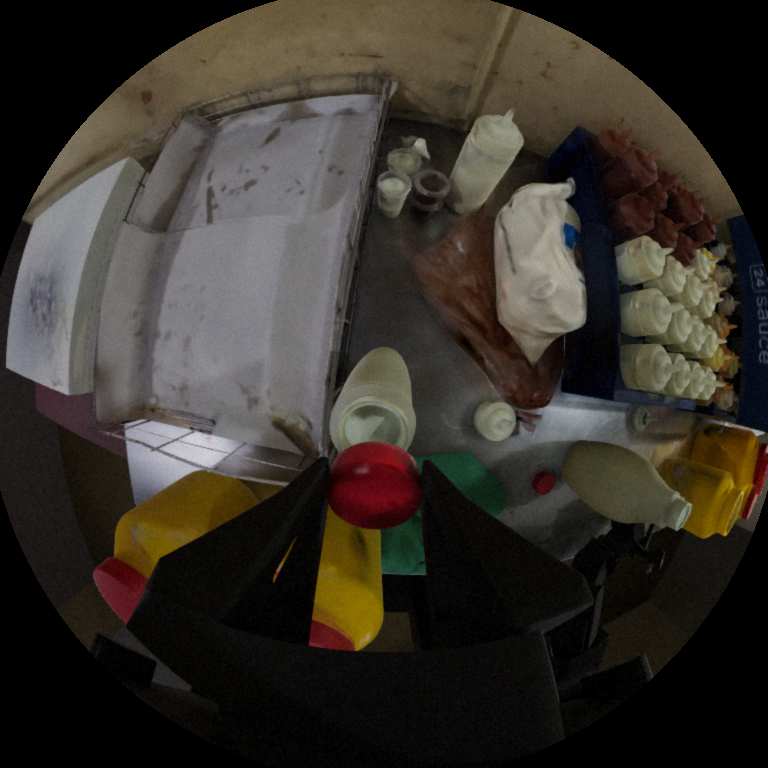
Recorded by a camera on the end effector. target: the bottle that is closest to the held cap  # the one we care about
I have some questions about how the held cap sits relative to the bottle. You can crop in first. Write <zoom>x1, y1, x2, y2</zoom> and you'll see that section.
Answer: <zoom>300, 380, 520, 600</zoom>
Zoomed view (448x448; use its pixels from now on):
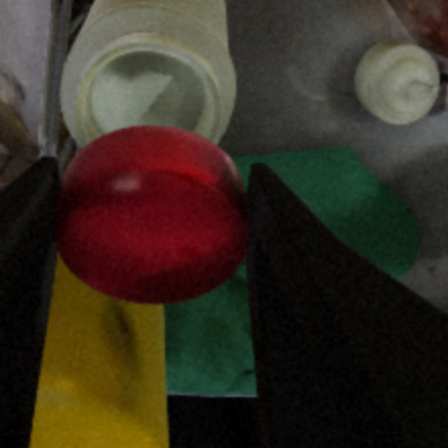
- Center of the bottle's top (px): (147, 116)
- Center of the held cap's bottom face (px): (153, 200)
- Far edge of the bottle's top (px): (147, 187)
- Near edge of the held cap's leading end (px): (152, 124)
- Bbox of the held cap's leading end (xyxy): [62, 124, 244, 262]
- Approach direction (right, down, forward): [-0.04, -0.07, 1.00]
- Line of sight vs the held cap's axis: 40°
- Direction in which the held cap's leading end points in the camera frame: [0.00, -0.35, 0.94]
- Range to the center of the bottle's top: 12.2 cm
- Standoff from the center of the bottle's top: 9.2 mm
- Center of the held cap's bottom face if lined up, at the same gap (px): (147, 128)
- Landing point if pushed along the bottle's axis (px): (152, 184)
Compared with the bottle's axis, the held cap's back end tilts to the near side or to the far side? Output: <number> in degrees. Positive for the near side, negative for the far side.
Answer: -17
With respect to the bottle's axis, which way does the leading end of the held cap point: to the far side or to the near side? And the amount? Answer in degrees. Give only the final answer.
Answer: 17° to the near side
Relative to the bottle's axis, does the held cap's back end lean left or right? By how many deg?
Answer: 2° left
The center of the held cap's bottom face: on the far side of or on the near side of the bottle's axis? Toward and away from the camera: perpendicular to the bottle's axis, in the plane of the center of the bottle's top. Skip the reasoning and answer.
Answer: Far side
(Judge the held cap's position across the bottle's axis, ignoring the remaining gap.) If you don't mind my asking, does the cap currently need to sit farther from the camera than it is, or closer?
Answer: closer
